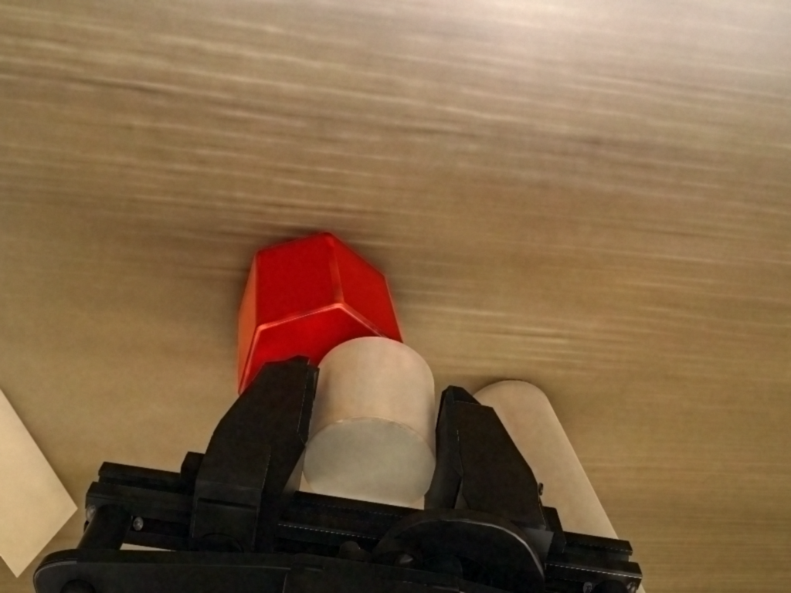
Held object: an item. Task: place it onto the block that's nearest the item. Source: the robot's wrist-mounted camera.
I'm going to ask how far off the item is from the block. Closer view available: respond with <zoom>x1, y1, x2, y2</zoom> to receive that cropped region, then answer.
<zoom>200, 173, 620, 593</zoom>
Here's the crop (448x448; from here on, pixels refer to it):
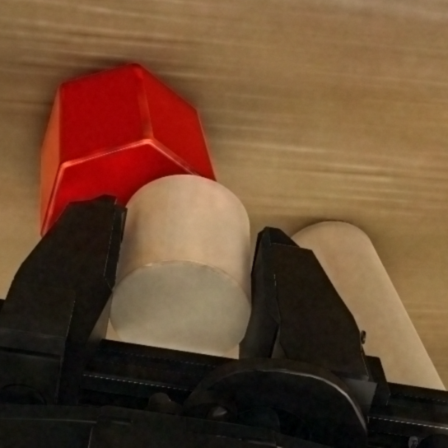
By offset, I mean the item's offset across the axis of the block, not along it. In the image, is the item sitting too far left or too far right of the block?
Right
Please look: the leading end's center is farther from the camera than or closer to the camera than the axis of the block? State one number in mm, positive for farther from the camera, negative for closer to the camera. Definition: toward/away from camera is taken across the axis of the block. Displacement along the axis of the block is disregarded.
1
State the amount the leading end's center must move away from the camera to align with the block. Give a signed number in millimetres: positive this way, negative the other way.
-1
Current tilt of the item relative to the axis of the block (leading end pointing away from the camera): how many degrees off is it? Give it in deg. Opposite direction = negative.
-2
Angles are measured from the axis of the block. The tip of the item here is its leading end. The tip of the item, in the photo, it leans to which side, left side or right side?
right
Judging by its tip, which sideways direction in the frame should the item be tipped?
Left
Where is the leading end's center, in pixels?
(186, 225)
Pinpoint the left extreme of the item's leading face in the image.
(122, 228)
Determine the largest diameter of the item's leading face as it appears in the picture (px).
127 px
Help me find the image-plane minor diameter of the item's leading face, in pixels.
99 px
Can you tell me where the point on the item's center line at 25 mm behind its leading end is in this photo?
(180, 301)
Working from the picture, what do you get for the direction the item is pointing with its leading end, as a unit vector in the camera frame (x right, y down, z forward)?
[0.03, -0.54, 0.84]
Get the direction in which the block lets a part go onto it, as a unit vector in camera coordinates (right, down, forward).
[-0.13, -0.50, 0.86]
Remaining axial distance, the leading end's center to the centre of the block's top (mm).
5 mm
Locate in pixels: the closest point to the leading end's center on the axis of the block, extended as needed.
(131, 228)
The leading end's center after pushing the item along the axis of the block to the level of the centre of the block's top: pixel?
(183, 212)
